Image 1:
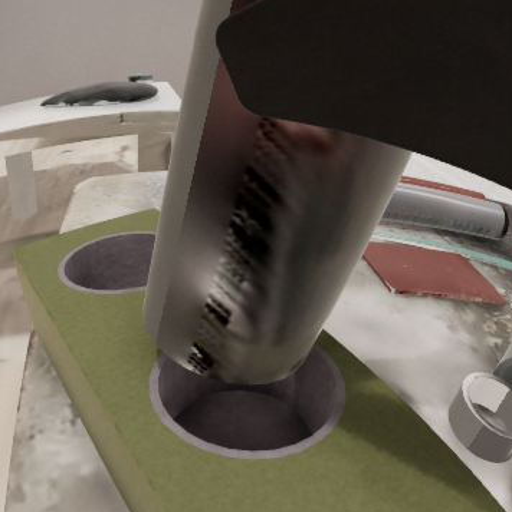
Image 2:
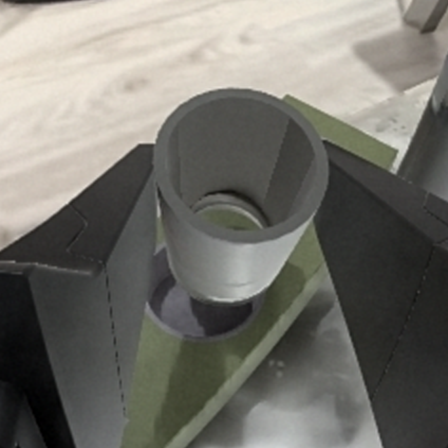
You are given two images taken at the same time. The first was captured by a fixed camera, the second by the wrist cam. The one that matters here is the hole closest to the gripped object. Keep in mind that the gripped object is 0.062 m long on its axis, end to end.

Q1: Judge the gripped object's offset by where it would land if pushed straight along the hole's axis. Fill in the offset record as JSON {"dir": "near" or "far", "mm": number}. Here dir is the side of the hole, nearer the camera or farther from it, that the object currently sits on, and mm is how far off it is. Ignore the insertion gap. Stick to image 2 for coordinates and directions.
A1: {"dir": "far", "mm": 7.0}
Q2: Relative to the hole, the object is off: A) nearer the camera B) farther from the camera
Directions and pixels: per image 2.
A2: B
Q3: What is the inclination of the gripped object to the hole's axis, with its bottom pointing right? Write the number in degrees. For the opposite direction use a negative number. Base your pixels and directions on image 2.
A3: -1
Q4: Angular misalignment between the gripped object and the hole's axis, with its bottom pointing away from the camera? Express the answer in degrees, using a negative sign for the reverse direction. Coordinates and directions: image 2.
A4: 14
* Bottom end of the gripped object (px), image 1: [228, 321]
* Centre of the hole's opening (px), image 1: [249, 379]
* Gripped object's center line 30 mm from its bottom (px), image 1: [276, 185]
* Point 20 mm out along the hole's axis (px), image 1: [258, 292]
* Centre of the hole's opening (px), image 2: [201, 284]
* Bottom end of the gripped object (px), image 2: [223, 253]
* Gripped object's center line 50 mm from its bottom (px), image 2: [236, 186]
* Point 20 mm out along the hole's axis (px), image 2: [202, 252]
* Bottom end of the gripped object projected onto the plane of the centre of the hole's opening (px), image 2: [222, 265]
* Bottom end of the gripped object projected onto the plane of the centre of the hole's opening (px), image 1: [226, 351]
